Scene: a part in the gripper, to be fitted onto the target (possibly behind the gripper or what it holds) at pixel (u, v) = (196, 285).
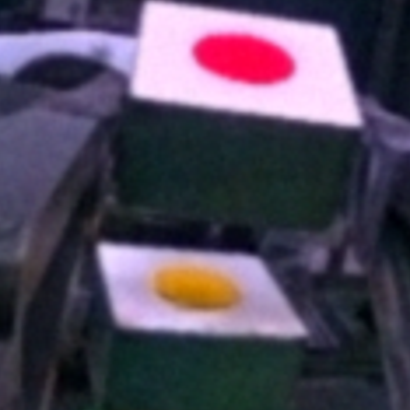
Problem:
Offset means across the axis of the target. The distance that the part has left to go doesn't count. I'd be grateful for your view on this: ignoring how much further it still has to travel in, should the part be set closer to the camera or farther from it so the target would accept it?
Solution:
farther
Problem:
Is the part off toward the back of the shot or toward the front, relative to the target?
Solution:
Toward the front
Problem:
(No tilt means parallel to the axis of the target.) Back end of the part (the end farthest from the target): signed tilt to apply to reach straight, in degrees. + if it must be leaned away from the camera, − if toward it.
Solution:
18°
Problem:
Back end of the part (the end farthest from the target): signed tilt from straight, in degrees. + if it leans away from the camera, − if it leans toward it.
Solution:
-18°
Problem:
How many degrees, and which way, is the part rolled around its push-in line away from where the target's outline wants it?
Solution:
10° clockwise.
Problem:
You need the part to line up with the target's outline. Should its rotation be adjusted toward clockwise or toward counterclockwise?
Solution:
It should be adjusted toward counterclockwise.
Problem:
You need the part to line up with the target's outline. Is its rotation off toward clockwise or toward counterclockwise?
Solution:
It's off toward clockwise.
